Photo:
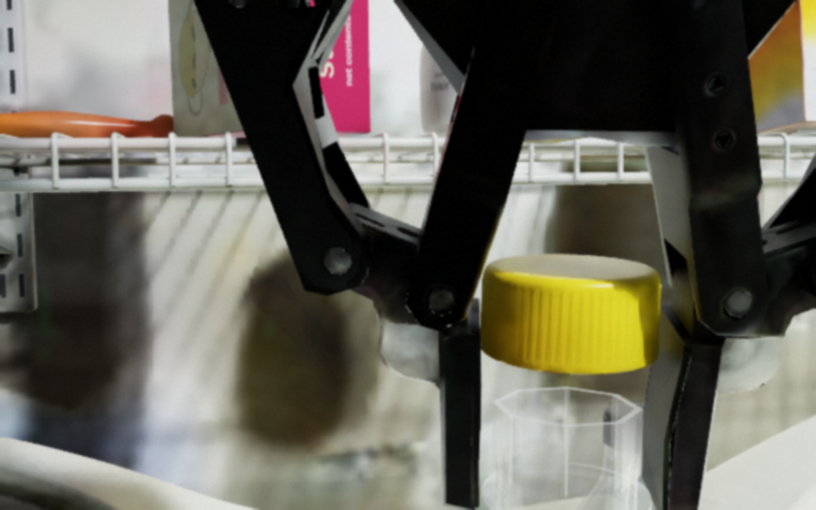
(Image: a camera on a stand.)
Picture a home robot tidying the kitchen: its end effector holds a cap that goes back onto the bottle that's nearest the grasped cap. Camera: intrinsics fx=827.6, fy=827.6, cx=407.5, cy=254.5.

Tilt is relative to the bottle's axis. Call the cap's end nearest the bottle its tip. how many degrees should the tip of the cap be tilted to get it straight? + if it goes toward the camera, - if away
+3°
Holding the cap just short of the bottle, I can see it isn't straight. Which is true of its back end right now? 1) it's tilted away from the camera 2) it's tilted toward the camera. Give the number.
2
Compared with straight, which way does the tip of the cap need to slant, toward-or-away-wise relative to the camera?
Toward the camera
